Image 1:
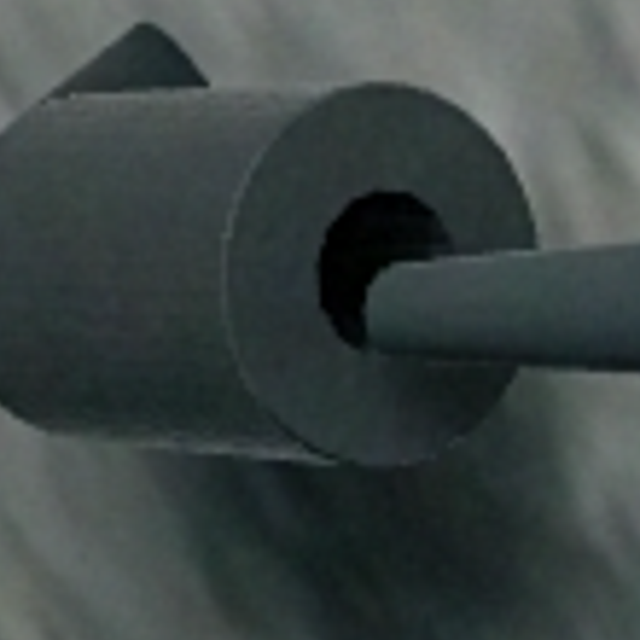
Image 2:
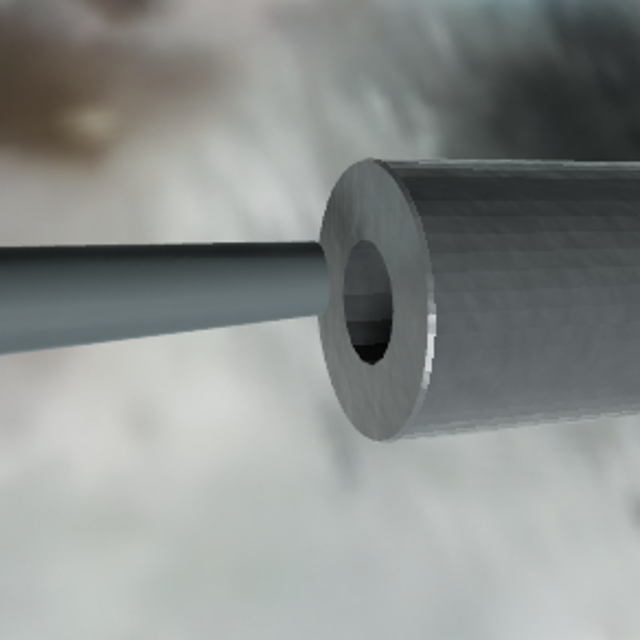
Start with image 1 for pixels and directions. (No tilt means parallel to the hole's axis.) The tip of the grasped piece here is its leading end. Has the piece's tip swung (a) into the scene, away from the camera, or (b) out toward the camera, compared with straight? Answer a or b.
b

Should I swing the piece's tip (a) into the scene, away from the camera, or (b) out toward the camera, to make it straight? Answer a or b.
a

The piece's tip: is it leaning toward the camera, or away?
toward

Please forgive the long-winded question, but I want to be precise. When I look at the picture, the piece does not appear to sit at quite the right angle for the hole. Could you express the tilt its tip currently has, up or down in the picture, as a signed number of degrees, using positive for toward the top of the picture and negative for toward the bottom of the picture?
-2°

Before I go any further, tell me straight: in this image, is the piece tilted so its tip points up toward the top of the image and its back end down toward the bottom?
No

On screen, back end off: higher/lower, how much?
Higher, 2°

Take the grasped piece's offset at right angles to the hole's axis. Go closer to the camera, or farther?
Farther.

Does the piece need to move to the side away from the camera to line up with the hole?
Yes

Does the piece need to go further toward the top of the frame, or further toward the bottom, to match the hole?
Further toward the top
